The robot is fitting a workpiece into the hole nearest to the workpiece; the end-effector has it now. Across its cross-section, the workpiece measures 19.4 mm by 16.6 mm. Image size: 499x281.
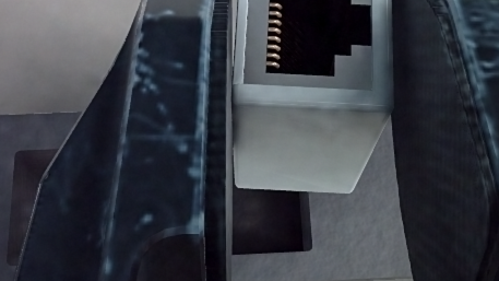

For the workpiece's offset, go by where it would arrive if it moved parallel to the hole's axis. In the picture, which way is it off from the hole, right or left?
right
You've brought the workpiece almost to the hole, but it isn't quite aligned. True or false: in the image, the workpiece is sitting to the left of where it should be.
False
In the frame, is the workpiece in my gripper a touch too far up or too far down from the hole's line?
up
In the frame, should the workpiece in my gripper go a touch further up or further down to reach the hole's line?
down
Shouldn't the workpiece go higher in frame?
No
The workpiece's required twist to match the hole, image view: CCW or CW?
CCW
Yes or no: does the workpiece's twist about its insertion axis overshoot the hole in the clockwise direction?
Yes
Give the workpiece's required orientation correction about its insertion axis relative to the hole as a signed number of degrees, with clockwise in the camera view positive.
-6°
